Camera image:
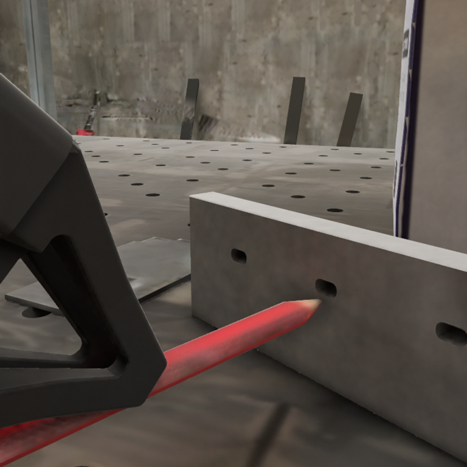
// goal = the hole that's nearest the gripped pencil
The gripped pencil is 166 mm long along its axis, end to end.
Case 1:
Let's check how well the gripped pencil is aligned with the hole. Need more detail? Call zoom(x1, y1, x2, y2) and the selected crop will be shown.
zoom(240, 230, 360, 350)
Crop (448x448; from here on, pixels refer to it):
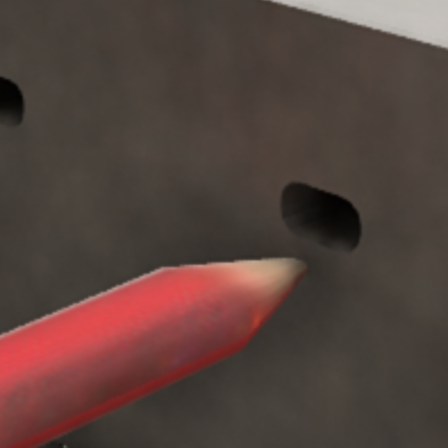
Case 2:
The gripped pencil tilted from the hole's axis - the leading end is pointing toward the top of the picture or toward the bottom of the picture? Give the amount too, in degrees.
3 degrees up
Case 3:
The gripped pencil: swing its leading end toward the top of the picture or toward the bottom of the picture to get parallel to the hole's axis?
Down
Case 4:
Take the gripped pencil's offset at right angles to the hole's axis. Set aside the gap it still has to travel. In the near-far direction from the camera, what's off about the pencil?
It's too far from the camera.
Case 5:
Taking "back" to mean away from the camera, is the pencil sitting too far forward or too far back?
too far back
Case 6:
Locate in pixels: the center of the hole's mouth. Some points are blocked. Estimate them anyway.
[320, 217]
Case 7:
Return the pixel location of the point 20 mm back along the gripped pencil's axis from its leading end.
[162, 325]
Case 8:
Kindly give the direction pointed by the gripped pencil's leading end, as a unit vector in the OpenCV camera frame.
[0.75, -0.21, 0.63]
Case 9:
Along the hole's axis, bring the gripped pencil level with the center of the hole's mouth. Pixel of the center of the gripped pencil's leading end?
[316, 258]
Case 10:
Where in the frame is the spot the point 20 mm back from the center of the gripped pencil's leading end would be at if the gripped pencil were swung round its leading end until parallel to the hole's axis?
[159, 316]
